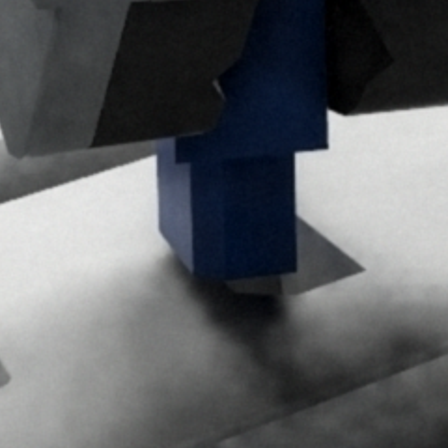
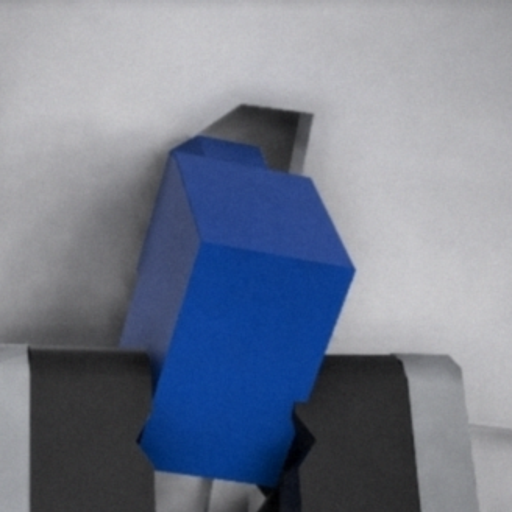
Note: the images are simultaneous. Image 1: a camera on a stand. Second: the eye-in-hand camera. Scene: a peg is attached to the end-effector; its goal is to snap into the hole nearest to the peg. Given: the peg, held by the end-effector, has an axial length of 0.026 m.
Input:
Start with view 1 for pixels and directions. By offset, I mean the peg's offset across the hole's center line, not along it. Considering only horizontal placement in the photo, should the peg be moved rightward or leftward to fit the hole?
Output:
It should be moved rightward.

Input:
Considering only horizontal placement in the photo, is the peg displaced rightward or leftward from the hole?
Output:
It's displaced leftward.

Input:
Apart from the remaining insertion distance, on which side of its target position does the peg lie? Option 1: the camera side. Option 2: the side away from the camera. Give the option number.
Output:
1

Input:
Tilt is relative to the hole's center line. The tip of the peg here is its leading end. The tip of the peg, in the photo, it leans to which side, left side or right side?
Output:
left

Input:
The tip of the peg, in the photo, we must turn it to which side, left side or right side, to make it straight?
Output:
right

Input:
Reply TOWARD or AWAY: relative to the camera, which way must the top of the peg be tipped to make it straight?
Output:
TOWARD

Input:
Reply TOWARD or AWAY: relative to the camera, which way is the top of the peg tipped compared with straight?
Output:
AWAY
